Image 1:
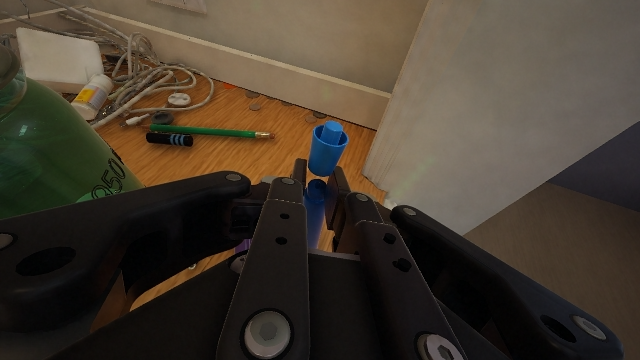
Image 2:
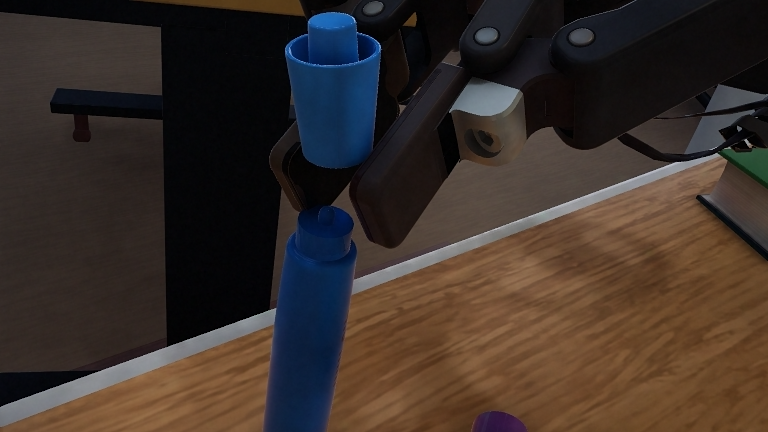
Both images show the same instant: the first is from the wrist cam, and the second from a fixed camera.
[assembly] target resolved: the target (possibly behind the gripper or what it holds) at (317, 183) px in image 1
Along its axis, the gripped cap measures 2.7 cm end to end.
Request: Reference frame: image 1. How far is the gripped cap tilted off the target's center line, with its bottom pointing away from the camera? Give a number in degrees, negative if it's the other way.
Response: -7

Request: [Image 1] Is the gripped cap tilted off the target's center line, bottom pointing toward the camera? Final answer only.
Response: Yes

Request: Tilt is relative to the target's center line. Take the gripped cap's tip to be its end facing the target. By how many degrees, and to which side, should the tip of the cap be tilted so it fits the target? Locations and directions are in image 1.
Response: 7° to the right

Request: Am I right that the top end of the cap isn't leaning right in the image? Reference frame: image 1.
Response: No
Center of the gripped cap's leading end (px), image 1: (320, 167)
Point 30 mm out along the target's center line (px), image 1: (323, 146)
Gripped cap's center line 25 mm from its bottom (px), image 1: (332, 129)
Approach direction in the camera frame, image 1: [-0.10, 0.62, 0.78]
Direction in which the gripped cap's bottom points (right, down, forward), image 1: [-0.23, 0.68, 0.69]
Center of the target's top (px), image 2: (328, 208)
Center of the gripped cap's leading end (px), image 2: (337, 150)
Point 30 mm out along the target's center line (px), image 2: (347, 80)
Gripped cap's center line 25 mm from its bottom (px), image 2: (332, 32)
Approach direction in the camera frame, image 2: [-0.17, 0.81, 0.57]
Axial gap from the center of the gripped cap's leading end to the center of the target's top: 14.3 mm
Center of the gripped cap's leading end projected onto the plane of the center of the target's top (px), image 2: (329, 207)
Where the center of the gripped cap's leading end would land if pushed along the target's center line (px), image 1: (317, 183)
